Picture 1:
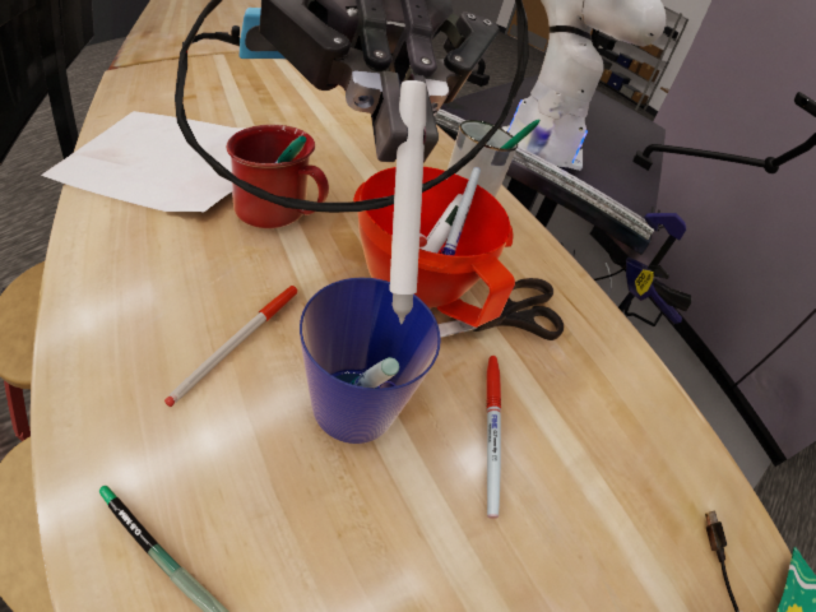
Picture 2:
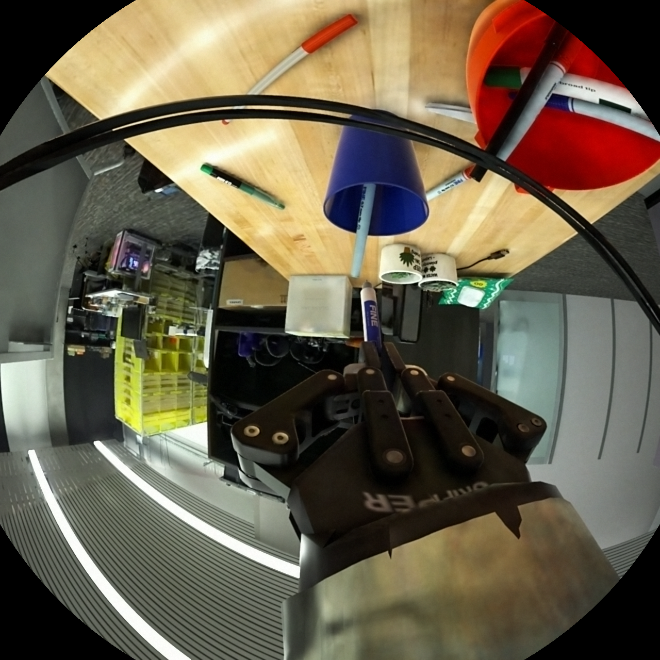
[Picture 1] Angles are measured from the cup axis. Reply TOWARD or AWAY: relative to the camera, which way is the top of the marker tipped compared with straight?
AWAY
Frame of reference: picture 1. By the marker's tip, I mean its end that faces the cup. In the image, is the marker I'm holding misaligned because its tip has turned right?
Yes
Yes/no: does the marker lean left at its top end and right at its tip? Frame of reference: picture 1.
yes
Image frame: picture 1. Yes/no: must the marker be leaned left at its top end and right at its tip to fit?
no
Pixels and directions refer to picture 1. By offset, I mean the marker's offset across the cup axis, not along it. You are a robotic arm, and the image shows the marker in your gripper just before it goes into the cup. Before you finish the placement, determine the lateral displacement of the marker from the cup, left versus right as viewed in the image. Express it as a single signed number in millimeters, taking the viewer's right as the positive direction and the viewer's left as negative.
+13.9 mm
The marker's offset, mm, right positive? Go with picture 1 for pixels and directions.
13.9 mm
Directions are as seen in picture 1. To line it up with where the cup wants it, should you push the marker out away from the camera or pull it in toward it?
Push out
